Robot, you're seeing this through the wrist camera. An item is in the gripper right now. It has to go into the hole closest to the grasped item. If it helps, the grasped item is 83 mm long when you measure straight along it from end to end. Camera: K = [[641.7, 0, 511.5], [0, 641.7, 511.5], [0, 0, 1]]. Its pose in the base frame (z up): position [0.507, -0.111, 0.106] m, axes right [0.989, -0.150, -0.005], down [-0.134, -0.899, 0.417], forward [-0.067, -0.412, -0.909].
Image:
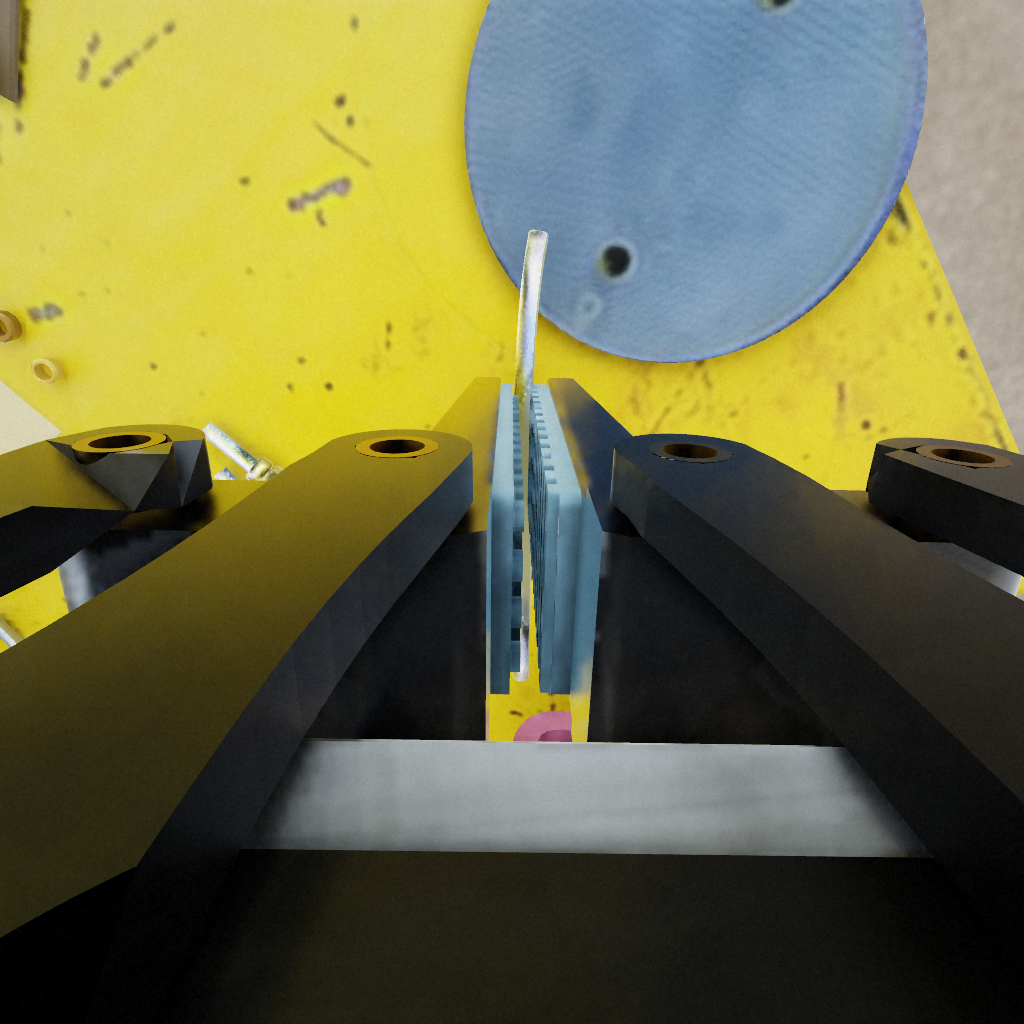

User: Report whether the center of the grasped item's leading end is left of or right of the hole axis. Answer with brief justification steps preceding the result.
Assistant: Leading end at (520, 677), hole at (560, 743)
Gap along the axis ≈ 12.6 mm
Pushed straight in, it lands at (517, 726)
Its miss has a component of 44.2 px left
Scale that way ≈ 4.9 px/mm
Offset = 44.2 / 4.9 = 9.0 mm
=> Left
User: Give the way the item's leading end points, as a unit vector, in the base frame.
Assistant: [-0.18, -0.97, 0.17]
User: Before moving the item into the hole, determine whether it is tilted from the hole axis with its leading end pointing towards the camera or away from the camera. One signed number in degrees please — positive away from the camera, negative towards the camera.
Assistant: -10
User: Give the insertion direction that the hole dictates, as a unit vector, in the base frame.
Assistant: [-0.18, -0.98, 0.00]
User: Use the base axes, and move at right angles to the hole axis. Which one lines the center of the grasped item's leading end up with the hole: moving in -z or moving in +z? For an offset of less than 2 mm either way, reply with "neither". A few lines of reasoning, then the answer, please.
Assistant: Move right ≈ 9.0 mm, along [0.98, -0.18, 0.08]
Move away from the camera ≈ -3.7 mm, along [0.08, -0.01, -1.00]
z: 9.0 × 0.08 + -3.7 × -1.0 = 4.4 mm
=> +z
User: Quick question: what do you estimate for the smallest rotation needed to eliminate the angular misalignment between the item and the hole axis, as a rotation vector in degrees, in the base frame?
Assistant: [10, -2, 0]
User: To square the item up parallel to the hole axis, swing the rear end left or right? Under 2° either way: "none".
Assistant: none
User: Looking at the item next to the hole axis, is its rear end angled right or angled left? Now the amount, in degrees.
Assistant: Left, 1°
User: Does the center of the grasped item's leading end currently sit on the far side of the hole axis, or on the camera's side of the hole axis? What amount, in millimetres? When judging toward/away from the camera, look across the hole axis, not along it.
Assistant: Far side, 3.7 mm
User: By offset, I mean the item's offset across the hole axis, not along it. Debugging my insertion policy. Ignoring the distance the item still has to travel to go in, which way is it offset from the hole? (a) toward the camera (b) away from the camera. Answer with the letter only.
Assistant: b
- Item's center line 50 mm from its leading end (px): (529, 427)
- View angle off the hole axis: 46°
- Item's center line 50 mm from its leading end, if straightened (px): (531, 438)
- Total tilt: 10°
